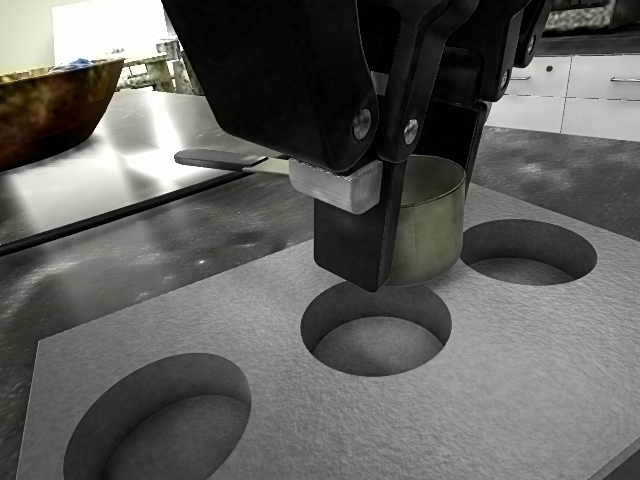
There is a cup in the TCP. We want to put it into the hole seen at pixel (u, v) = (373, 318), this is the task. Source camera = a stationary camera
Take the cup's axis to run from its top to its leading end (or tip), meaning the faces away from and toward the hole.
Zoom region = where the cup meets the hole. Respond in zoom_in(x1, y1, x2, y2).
zoom_in(230, 190, 500, 460)
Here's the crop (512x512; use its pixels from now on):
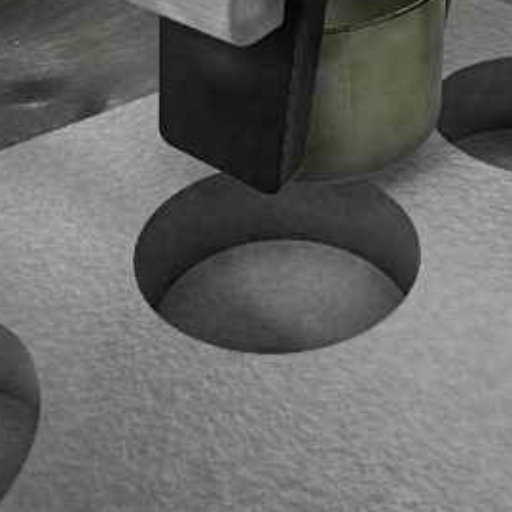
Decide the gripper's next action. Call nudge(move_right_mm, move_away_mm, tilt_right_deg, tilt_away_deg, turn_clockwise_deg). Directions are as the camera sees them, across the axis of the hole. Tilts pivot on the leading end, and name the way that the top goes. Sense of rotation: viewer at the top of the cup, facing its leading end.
nudge(-8.3, -24.7, 1, 0, 0)
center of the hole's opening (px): (272, 243)
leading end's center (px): (317, 127)
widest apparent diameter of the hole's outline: 286 px
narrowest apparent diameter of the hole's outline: 191 px
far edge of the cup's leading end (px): (311, 77)
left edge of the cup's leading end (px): (212, 135)
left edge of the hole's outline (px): (134, 249)
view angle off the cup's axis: 58 deg
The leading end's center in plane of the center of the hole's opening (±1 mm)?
no
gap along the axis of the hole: 4.2 mm
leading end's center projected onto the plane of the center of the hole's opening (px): (318, 147)
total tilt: 1 deg
